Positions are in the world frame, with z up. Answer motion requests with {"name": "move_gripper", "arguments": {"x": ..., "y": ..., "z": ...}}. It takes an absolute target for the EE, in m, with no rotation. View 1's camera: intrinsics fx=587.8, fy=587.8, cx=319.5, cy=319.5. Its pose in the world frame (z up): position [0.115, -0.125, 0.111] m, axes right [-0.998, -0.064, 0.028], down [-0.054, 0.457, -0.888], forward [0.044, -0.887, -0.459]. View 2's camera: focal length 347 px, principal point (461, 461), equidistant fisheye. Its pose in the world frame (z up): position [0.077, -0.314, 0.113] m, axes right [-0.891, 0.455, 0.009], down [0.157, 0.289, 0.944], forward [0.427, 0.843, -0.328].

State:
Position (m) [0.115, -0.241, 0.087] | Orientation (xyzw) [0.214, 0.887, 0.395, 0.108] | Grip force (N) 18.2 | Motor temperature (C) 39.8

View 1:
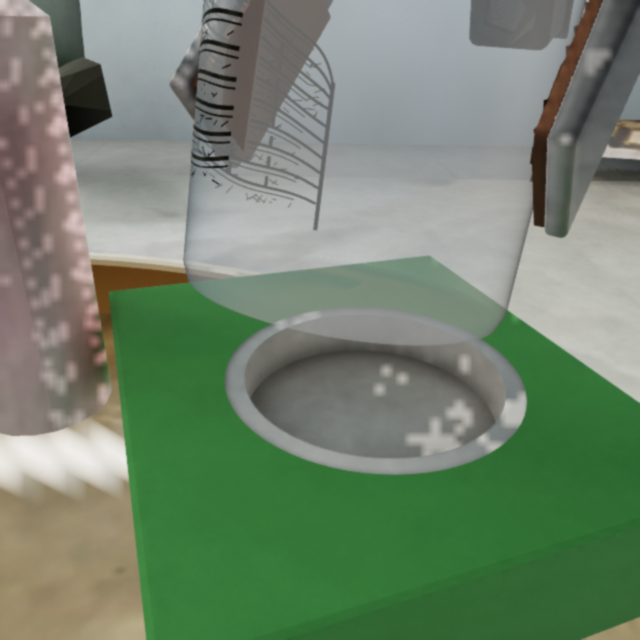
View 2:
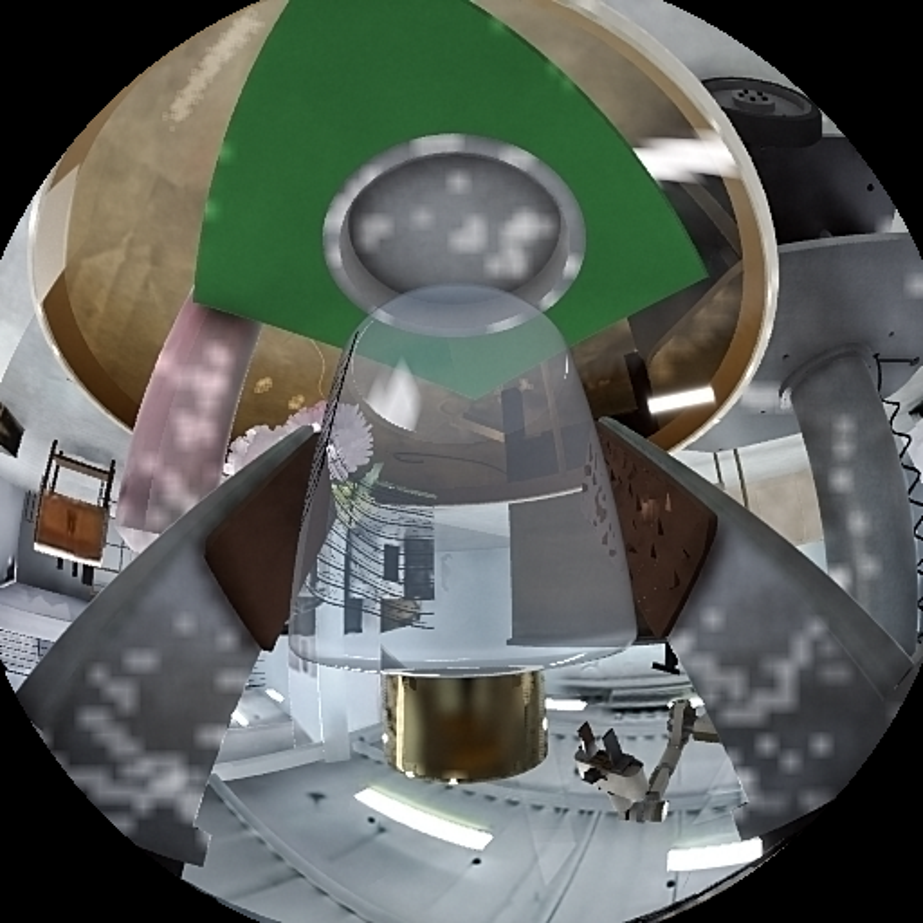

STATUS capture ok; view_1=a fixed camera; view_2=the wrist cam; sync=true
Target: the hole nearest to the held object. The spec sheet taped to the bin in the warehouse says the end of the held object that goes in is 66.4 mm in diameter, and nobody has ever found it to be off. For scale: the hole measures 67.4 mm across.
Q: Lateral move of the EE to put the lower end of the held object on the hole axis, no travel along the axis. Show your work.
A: Now at [0.115, -0.241, 0.087]
Move by [-0.009, -0.019, 0.000]
x: 0.115 - 0.009 = 0.106
y: -0.241 - 0.019 = -0.260
z: 0.087 + 0.000 = 0.087
Answer: {"name": "move_gripper", "arguments": {"x": 0.106, "y": -0.260, "z": 0.087}}
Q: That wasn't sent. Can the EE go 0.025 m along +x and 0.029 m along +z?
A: {"name": "move_gripper", "arguments": {"x": 0.140, "y": -0.241, "z": 0.116}}
